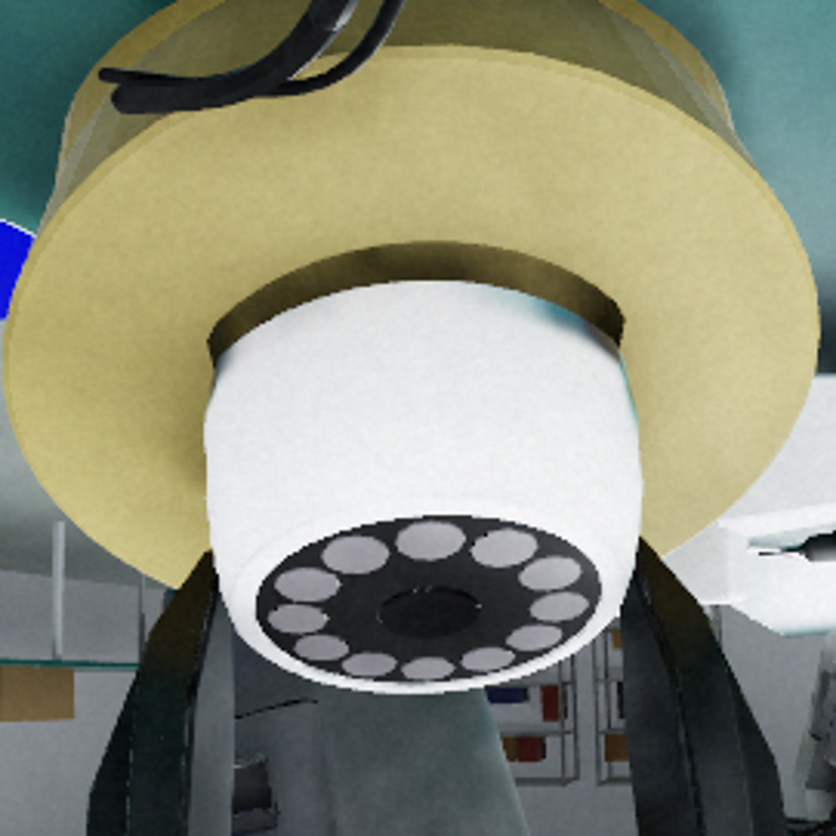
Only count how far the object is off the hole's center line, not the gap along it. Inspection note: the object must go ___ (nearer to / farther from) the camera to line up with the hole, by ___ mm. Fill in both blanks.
Nearer to, 3 mm
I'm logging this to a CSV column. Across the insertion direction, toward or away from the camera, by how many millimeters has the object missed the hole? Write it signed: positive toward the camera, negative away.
-3
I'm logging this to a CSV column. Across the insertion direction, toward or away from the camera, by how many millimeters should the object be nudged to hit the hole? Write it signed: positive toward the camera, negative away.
3
